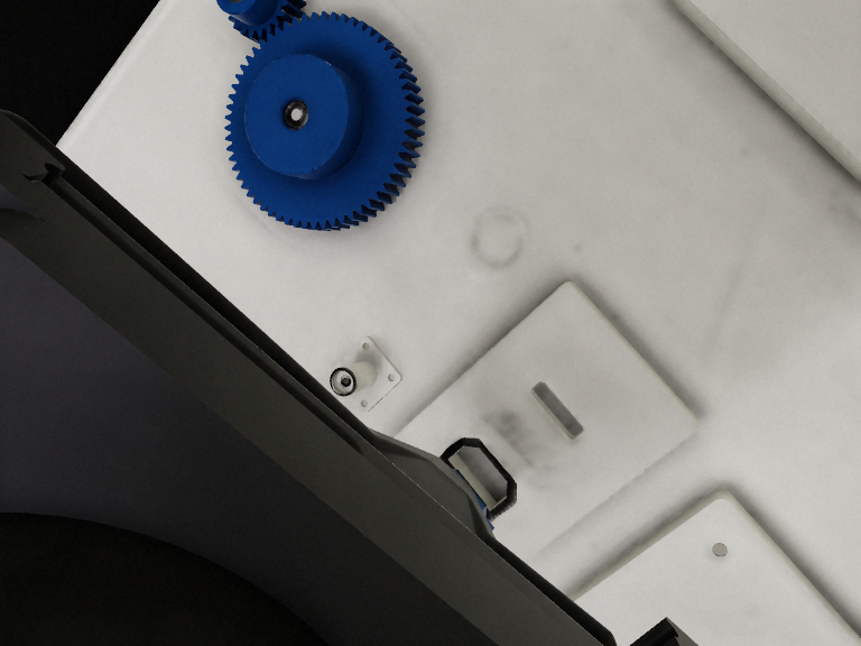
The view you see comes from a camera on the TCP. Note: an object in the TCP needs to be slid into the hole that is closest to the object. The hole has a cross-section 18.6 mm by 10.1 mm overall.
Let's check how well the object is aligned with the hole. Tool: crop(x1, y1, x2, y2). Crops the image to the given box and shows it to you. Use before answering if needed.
crop(400, 400, 550, 550)
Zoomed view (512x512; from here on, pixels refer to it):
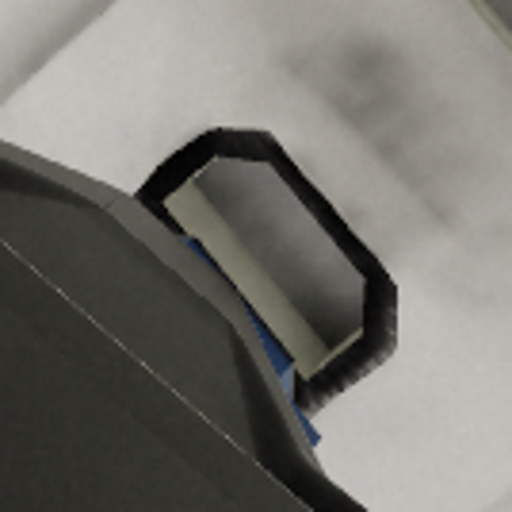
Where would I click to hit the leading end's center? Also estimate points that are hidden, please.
(200, 335)
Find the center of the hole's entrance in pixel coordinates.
(273, 257)
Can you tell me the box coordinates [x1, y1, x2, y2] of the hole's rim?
[159, 158, 364, 374]
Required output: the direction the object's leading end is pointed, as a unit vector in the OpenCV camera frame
[0.29, 0.02, 0.96]
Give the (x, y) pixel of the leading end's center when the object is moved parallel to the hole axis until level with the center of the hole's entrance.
(280, 259)
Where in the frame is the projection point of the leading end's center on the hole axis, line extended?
(193, 333)
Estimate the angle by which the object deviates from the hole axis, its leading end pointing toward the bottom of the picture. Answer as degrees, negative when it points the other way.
4.8
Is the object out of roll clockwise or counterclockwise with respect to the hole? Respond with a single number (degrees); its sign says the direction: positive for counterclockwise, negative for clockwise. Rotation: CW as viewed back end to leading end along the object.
0.1
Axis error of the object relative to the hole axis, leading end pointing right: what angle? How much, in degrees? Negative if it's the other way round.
-3.8
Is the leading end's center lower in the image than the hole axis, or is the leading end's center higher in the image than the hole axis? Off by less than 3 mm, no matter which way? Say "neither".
neither
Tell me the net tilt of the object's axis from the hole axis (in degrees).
6.1
